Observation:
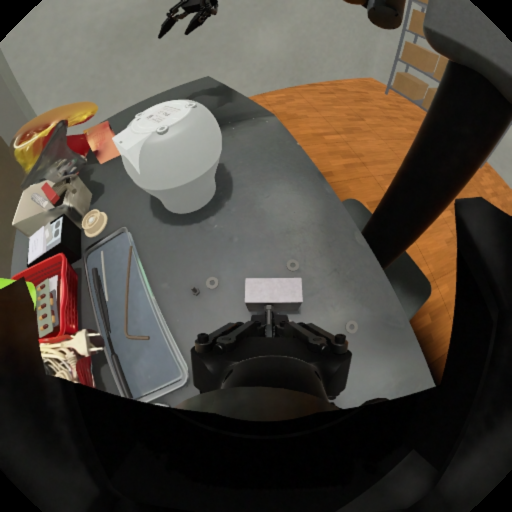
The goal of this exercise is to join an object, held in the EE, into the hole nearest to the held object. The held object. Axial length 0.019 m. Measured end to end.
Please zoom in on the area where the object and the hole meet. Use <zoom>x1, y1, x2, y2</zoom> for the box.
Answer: <zoom>230, 270, 330, 370</zoom>
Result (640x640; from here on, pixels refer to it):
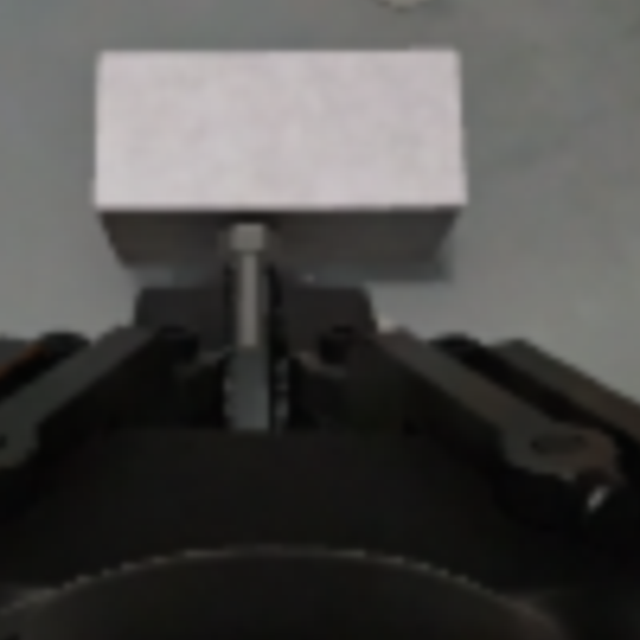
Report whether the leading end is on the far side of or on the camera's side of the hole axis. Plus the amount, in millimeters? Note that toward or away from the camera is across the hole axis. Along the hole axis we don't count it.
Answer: Can't tell exactly from this view: probably between 20.0 mm to the camera's side and 1.0 mm to the camera's side. A closer look or another angle would help.
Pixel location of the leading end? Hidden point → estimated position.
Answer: (249, 232)
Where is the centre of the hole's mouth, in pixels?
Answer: (249, 231)
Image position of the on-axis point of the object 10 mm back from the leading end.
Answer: (248, 292)
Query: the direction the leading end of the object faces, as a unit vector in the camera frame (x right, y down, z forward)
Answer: [0.02, -0.90, 0.44]
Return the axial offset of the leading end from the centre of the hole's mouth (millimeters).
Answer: 1.2
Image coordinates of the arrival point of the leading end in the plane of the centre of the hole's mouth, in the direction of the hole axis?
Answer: (249, 224)
